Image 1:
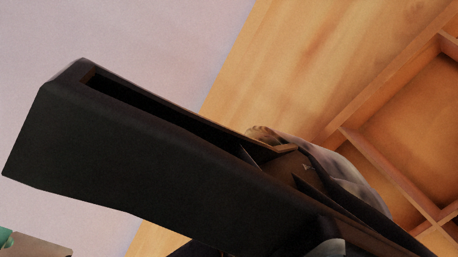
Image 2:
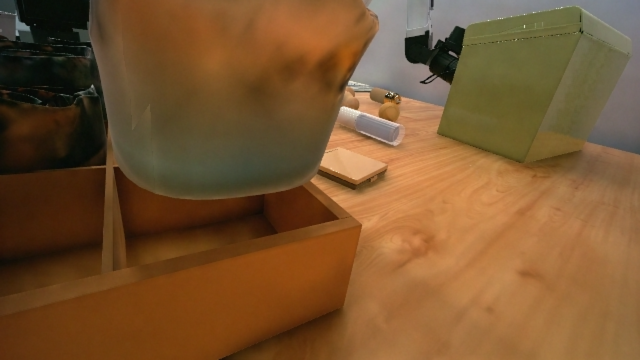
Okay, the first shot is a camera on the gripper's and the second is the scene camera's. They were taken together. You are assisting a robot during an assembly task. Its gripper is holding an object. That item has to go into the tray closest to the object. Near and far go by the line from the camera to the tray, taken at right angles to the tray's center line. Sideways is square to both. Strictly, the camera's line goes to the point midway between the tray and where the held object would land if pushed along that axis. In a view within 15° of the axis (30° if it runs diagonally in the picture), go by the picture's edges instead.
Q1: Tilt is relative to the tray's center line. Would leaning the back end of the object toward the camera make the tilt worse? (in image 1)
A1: No
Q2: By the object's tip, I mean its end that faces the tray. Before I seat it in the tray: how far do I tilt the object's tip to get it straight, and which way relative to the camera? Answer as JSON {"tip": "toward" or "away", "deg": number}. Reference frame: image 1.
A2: {"tip": "away", "deg": 4.4}
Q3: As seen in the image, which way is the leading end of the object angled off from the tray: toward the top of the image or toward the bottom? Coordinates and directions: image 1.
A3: bottom
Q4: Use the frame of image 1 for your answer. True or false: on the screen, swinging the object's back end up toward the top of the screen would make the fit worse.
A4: True
